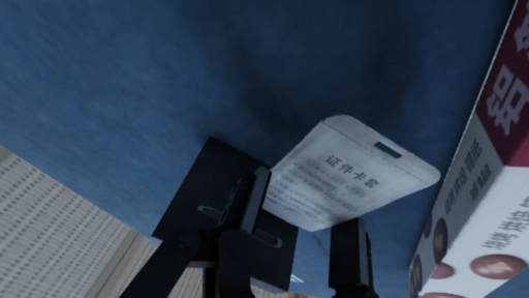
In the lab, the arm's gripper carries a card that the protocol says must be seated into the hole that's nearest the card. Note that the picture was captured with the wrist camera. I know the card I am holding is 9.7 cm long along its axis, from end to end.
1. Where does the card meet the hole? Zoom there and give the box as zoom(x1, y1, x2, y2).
zoom(160, 8, 450, 298)
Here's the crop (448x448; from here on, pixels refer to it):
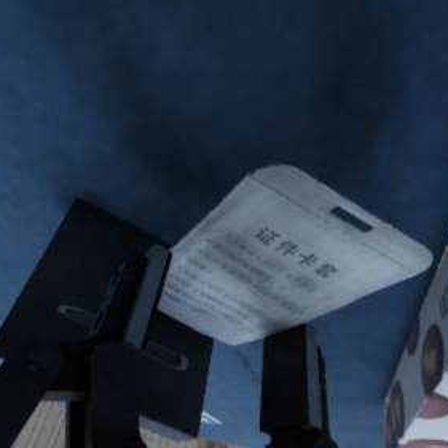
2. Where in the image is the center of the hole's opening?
(125, 337)
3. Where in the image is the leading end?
(182, 321)
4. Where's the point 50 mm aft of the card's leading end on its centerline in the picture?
(249, 279)
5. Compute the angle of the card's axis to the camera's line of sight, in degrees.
33°
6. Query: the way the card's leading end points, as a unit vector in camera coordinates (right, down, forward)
[-0.42, 0.51, 0.76]
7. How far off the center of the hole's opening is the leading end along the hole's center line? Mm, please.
18 mm
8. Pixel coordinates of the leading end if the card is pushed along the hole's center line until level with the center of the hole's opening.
(165, 332)
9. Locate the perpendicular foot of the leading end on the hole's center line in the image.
(139, 325)
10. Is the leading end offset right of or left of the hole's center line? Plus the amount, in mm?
Right, 21 mm
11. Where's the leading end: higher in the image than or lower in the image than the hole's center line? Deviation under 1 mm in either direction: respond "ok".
Higher
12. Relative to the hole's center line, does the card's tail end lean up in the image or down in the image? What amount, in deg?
Down, 1°
